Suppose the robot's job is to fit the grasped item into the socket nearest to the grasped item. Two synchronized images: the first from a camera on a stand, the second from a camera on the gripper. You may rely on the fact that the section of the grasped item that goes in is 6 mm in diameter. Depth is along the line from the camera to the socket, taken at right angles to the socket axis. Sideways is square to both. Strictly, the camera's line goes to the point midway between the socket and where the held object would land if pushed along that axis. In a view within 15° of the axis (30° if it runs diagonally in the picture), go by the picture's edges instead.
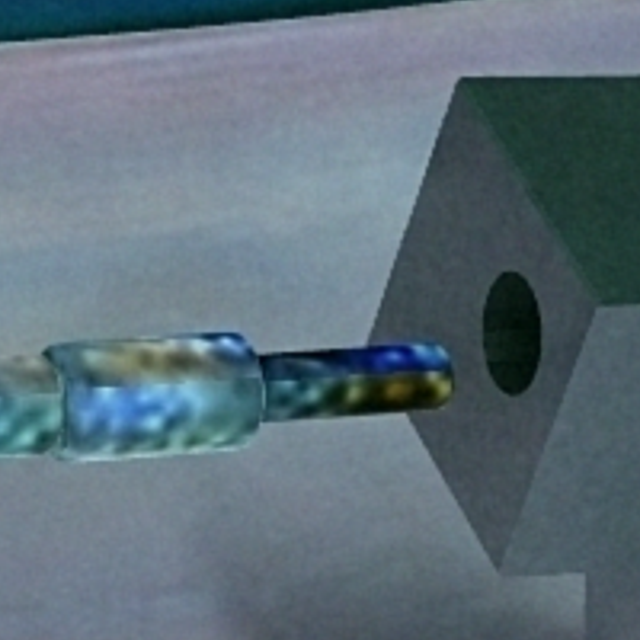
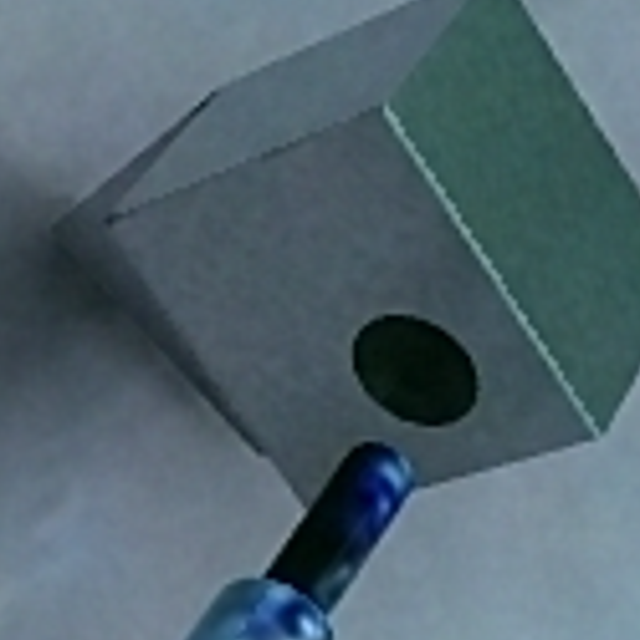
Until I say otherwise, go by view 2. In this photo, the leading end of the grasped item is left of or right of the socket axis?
right

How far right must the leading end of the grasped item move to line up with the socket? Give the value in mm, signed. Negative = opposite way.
-2.2

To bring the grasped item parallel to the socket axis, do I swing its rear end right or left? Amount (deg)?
0 deg

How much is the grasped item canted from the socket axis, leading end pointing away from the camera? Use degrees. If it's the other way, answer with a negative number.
-2

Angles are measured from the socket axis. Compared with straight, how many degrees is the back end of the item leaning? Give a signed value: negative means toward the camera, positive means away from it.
+2°

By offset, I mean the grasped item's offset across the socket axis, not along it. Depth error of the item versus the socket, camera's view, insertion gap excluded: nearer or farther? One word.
farther

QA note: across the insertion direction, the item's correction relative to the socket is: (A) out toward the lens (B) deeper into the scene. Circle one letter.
A
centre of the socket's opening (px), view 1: (511, 333)
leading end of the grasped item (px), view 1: (443, 376)
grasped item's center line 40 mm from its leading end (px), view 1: (20, 405)
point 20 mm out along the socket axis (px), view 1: (308, 339)
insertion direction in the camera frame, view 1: [0.90, -0.04, 0.44]
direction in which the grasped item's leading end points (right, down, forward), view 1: [0.90, -0.07, 0.43]
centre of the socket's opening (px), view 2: (414, 371)
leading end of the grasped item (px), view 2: (384, 465)
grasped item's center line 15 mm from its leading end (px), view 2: (303, 586)
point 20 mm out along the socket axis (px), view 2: (313, 521)
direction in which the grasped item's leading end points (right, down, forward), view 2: [0.45, -0.58, 0.68]
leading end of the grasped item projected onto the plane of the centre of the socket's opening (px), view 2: (421, 409)
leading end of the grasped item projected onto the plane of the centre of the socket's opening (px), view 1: (521, 373)

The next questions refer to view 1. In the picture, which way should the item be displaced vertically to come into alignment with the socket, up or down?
Up

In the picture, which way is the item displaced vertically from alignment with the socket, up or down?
Down

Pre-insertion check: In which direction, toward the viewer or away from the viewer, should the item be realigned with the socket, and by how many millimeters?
Away from the viewer, 1.6 mm
